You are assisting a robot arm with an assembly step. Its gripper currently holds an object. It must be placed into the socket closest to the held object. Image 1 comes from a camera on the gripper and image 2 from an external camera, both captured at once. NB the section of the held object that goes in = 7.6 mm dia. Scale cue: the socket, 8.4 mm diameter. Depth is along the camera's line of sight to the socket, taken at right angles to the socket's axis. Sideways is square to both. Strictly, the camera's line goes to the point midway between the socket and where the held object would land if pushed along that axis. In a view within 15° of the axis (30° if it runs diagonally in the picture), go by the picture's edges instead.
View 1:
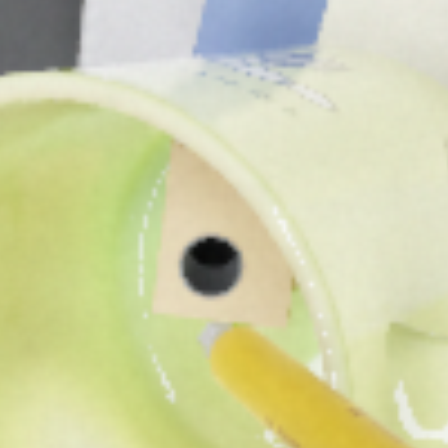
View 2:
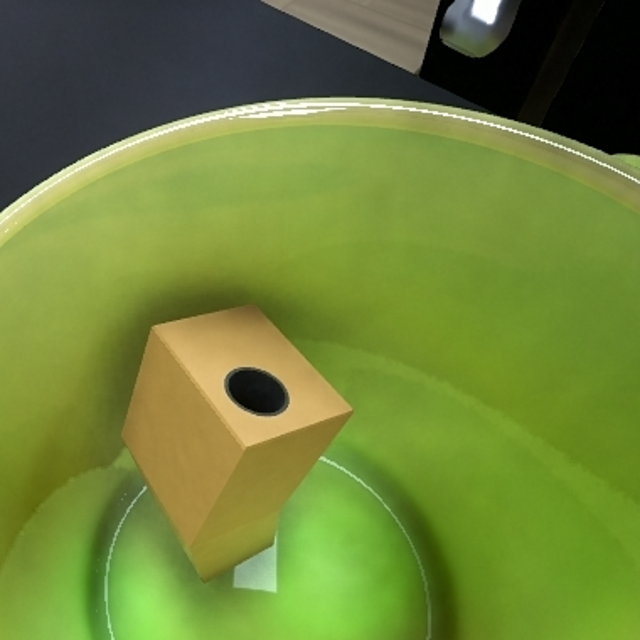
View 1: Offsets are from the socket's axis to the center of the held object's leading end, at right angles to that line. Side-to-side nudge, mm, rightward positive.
-1 mm
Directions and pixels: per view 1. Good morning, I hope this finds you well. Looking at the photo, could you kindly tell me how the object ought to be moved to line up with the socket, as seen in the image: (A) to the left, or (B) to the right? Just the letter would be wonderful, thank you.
A
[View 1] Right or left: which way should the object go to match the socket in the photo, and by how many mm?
Left, 1 mm
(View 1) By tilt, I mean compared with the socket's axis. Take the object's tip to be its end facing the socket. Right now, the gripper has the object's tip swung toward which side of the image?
Left
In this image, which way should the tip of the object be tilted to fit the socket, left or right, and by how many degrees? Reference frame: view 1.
Right, 15 degrees
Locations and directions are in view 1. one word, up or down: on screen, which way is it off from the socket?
down
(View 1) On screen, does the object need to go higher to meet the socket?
Yes
